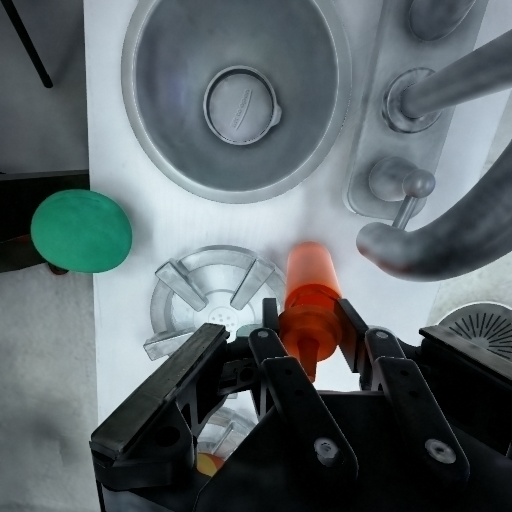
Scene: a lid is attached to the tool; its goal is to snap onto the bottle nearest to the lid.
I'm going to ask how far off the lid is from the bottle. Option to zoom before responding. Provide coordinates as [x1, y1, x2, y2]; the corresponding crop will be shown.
[230, 250, 400, 420]
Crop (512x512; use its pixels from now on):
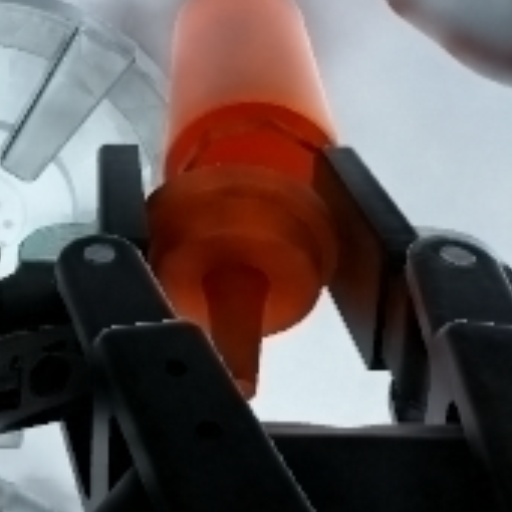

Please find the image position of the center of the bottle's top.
[253, 191]

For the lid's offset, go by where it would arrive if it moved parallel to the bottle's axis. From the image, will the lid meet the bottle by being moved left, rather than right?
No

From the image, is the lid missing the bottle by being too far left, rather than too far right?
Yes

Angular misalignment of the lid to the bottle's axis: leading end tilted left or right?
right

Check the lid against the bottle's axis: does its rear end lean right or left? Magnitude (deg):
left, 4°

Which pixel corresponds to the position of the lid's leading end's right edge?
[334, 222]

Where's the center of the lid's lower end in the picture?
[232, 234]

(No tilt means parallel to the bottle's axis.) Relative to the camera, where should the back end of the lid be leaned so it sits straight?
Toward the camera

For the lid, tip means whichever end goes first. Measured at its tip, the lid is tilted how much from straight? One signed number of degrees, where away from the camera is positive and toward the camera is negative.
-15°

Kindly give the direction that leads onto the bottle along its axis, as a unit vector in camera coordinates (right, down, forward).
[0.07, -0.30, 0.95]

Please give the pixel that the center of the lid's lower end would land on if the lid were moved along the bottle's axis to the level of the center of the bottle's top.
[225, 194]

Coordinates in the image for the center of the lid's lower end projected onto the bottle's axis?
[263, 231]

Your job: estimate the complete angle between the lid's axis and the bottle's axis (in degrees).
16°
